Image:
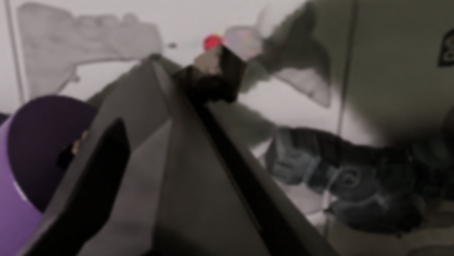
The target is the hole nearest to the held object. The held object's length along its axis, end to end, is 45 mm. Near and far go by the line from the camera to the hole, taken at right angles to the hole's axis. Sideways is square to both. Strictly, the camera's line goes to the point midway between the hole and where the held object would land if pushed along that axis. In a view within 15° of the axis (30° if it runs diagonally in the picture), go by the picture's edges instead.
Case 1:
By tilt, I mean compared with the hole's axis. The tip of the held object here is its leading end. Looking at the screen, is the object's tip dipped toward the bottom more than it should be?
No
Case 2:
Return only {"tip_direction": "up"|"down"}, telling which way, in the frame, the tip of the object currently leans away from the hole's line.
{"tip_direction": "up"}
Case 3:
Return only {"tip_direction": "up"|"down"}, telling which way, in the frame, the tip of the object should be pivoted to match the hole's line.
{"tip_direction": "down"}
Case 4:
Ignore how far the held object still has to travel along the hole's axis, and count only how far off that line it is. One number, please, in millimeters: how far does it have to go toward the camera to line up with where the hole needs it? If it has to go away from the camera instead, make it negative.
+3 mm
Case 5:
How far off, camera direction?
3 mm too far from the camera.
